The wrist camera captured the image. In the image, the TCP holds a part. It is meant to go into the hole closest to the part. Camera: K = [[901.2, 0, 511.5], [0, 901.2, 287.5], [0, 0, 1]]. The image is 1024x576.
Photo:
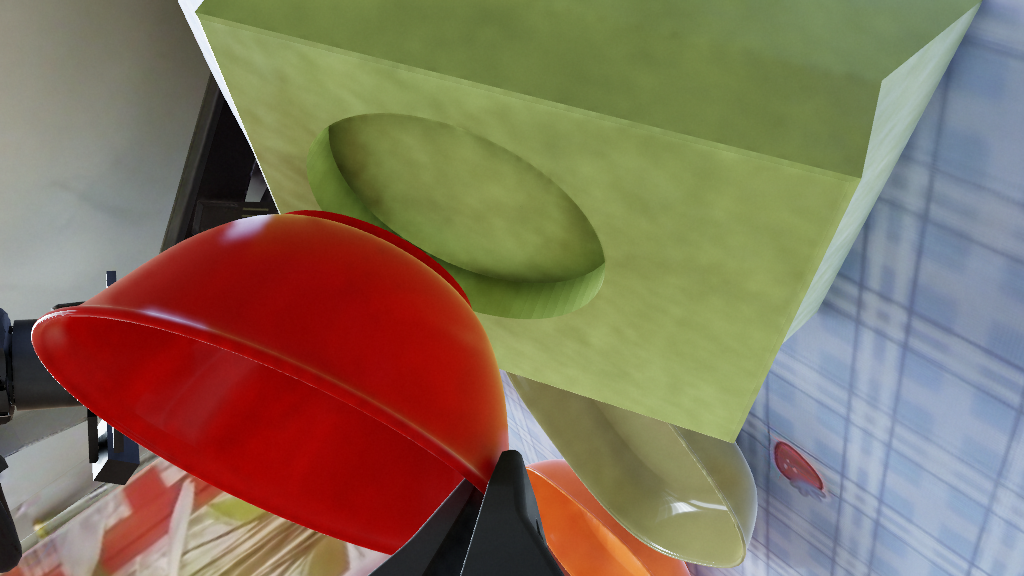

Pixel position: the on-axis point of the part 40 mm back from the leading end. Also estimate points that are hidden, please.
[294, 427]

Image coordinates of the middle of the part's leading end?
[369, 282]

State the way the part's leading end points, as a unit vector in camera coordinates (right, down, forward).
[0.33, -0.81, 0.49]

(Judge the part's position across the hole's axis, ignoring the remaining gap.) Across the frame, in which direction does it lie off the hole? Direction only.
left

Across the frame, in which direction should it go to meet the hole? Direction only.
right

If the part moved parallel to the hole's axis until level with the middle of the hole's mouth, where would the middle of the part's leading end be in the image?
[402, 218]

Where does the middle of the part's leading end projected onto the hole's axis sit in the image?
[420, 294]

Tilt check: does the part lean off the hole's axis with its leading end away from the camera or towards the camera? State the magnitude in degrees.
Away, 0.6°

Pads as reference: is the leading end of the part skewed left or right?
Right

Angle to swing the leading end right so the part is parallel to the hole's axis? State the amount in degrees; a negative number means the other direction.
0.5

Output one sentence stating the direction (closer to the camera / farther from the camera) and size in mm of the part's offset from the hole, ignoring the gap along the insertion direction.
The part is 6.7 mm farther from the camera.

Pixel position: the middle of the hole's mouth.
[452, 228]

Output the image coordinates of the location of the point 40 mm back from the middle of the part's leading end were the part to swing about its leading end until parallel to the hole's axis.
[293, 427]

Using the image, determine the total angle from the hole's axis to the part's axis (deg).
0.8°
